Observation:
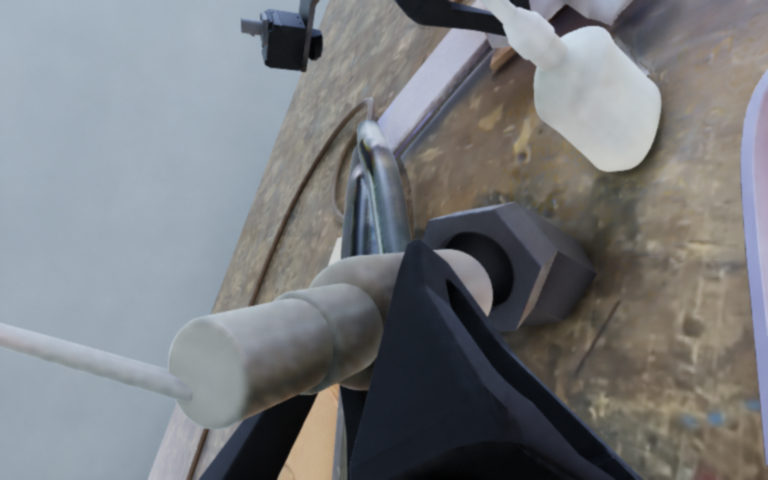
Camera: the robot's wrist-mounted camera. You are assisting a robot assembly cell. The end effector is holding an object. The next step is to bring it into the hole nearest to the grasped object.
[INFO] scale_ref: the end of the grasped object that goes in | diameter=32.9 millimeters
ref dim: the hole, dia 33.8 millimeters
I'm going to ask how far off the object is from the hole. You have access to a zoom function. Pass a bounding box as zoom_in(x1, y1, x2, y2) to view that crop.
zoom_in(220, 70, 630, 480)
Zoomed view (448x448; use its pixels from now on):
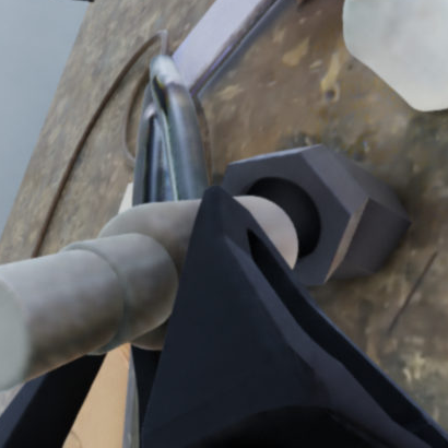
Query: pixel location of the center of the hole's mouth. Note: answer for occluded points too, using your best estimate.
(273, 223)
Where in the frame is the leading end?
(252, 243)
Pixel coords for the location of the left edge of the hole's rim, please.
(230, 217)
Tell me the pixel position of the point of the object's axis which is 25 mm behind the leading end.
(225, 252)
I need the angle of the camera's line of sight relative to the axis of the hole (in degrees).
23°
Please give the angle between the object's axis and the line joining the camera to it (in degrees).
20°
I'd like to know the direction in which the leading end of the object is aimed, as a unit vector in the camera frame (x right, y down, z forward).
[0.45, 0.00, 0.89]
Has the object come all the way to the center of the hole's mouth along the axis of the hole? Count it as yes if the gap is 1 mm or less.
No
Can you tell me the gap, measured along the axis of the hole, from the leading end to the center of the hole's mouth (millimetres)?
11.6 mm
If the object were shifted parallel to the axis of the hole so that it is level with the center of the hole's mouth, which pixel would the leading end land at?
(263, 235)
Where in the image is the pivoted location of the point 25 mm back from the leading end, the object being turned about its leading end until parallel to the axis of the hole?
(221, 264)
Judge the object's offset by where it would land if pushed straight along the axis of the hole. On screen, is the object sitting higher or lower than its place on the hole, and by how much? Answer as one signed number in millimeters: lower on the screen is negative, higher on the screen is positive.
-5.0 mm
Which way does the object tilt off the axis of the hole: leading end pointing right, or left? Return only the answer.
Left
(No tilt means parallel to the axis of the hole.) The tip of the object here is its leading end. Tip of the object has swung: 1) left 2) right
1
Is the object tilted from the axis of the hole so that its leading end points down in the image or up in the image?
Down
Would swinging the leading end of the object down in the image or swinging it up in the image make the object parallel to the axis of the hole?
Up
